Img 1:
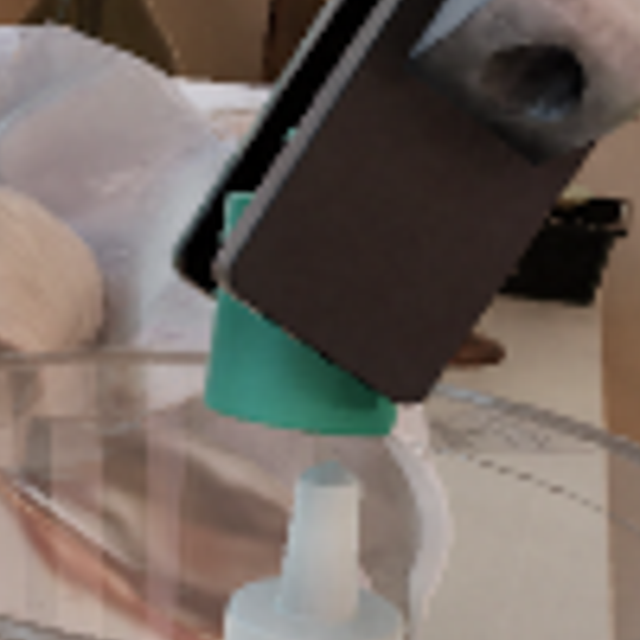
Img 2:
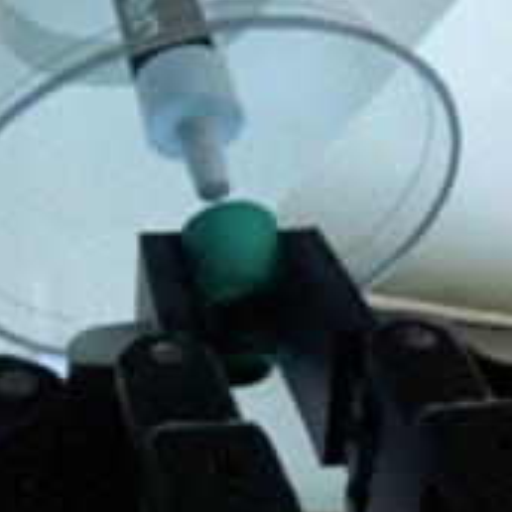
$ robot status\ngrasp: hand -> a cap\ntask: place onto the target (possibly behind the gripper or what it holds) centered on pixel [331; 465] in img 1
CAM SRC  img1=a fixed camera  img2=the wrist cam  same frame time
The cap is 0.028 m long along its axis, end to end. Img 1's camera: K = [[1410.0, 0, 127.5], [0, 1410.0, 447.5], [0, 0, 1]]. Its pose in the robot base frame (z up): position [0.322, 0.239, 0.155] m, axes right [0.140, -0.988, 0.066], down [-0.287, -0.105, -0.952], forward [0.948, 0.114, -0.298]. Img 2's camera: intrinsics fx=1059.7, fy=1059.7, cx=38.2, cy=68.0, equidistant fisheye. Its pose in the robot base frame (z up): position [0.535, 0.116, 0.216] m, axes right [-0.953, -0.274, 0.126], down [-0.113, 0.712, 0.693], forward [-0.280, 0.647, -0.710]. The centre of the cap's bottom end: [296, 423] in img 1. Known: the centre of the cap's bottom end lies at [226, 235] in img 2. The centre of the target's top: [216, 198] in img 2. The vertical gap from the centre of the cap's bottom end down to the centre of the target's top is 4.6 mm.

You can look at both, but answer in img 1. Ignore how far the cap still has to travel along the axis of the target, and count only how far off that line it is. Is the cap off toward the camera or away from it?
toward
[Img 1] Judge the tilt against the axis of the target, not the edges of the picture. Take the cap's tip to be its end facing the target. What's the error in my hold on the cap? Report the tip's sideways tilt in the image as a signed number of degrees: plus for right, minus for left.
-3°
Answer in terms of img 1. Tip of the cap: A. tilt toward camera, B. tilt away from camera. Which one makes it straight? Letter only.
B
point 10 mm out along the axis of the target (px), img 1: [342, 367]
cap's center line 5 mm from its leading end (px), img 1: [304, 372]
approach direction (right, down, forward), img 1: [-0.07, 0.95, 0.30]
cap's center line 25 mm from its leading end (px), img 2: [241, 357]
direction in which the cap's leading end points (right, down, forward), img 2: [0.03, -0.62, 0.78]
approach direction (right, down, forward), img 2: [-0.13, -0.69, 0.71]
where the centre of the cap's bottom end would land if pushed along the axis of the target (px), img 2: [219, 213]
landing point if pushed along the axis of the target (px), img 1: [291, 467]
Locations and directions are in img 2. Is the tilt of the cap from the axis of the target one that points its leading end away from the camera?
yes
